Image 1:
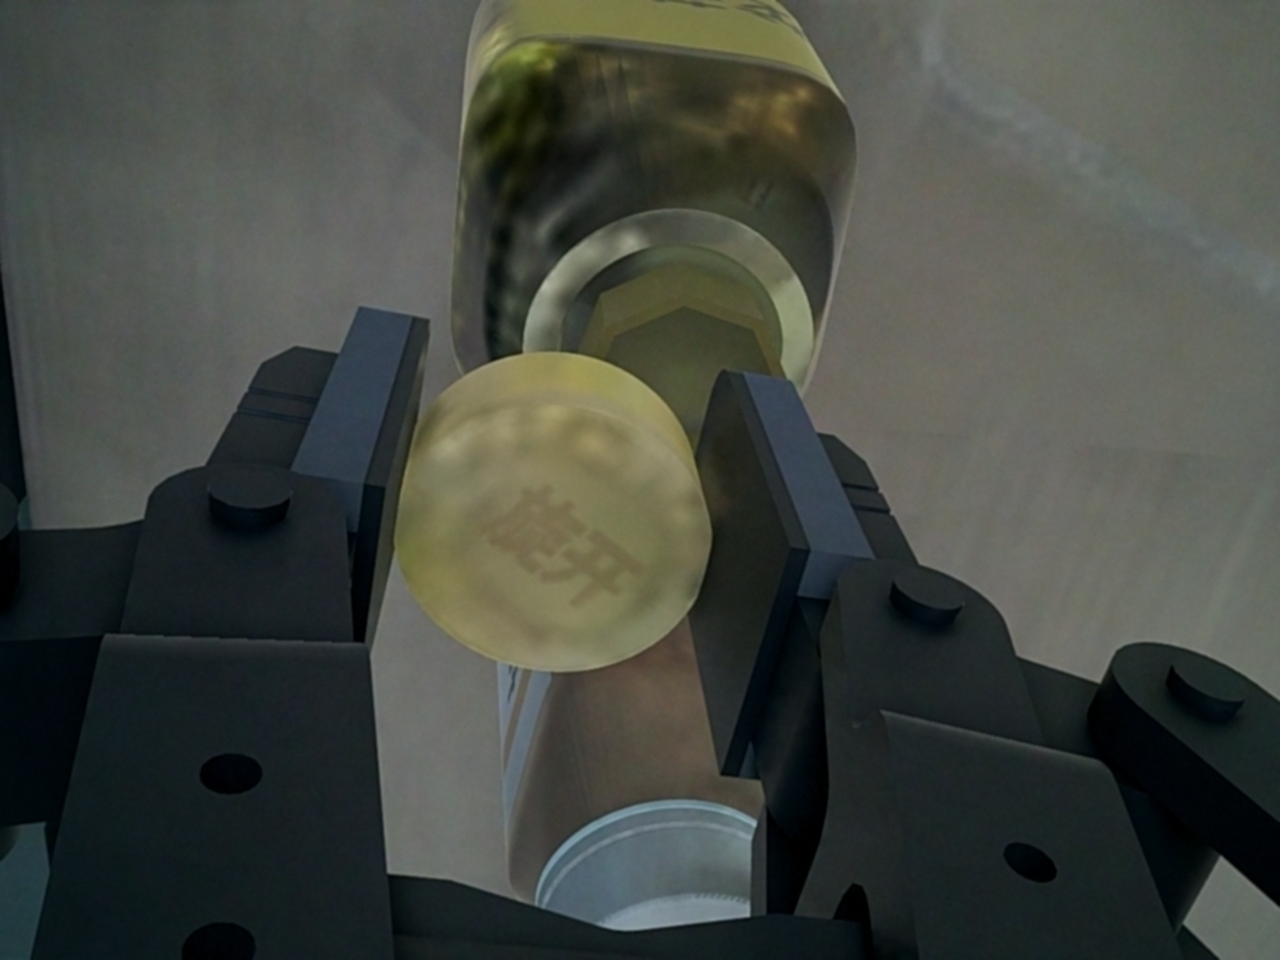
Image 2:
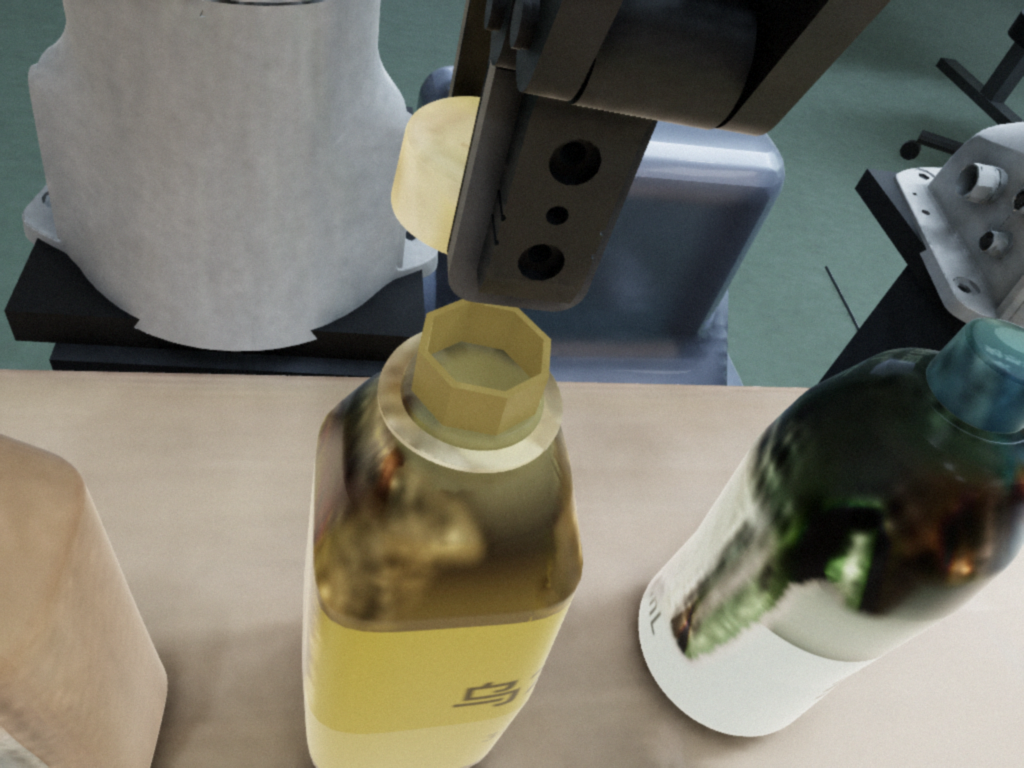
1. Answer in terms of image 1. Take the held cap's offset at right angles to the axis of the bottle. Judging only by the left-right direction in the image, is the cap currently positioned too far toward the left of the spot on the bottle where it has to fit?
Yes

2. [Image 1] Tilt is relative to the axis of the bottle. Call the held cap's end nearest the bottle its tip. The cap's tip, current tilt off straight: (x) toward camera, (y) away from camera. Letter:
y
